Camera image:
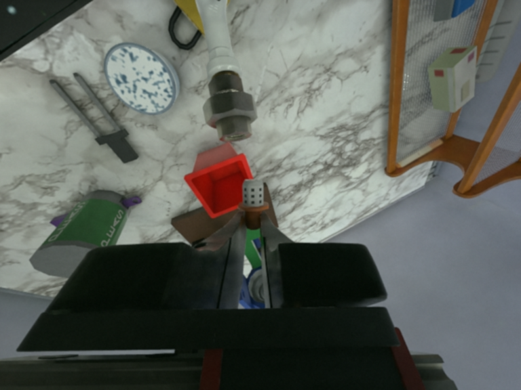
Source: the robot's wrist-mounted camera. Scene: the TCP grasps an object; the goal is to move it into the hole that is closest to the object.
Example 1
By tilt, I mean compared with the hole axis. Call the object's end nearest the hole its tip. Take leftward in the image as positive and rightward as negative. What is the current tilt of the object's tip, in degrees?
-10°
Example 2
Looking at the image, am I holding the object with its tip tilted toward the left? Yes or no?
No
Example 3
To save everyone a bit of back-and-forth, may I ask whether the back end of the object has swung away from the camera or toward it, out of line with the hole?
Away
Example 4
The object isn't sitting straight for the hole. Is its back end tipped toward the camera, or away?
Away
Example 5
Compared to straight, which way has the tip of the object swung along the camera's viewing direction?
Toward the camera
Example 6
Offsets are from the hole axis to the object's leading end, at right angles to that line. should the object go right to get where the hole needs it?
no
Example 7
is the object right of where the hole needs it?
yes
